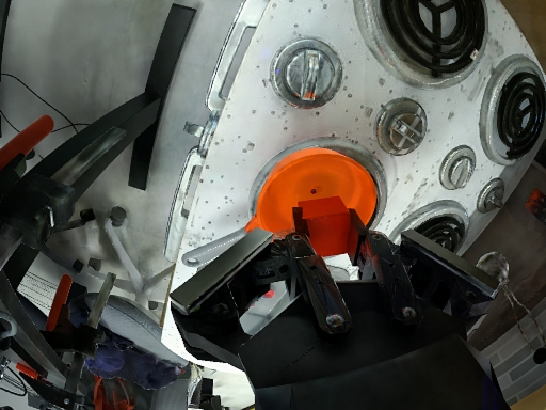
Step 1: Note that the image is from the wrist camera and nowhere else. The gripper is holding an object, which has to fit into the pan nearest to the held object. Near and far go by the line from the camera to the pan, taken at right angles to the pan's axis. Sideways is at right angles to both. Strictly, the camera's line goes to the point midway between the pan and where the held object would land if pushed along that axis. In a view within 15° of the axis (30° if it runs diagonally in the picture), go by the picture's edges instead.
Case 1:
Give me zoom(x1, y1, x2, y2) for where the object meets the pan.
zoom(190, 100, 430, 340)
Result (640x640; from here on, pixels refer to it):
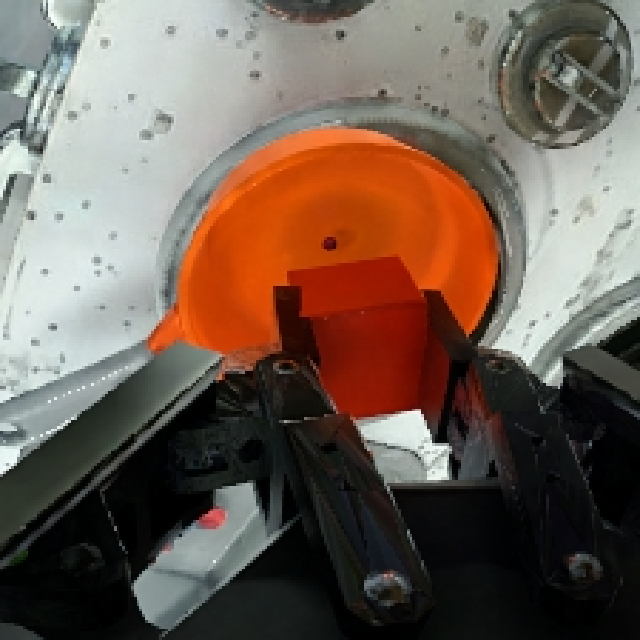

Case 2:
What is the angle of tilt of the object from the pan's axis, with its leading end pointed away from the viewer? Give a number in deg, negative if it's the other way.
13

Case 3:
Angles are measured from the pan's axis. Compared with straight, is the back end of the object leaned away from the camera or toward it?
Toward the camera

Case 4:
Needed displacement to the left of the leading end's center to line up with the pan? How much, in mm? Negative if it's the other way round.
-0.4

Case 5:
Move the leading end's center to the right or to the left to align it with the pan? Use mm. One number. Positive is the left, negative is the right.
-0.4

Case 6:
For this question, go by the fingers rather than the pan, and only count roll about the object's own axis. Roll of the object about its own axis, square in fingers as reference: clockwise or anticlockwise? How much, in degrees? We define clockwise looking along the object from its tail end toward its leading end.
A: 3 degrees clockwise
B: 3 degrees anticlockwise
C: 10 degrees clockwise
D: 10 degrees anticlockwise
D

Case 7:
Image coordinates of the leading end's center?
(348, 312)

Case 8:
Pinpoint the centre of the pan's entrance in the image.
(343, 294)

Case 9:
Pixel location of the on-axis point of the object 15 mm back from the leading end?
(357, 339)

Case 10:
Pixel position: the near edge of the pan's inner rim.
(295, 163)

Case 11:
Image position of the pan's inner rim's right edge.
(486, 241)

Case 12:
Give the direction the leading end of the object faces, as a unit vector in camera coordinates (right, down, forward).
[0.02, -0.39, 0.92]

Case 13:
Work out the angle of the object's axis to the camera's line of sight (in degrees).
27

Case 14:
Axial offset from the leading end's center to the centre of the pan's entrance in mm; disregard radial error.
7.8 mm

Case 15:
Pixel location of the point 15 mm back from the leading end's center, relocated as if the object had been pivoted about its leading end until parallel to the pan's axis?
(361, 349)

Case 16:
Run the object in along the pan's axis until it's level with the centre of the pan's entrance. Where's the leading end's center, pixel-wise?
(342, 294)
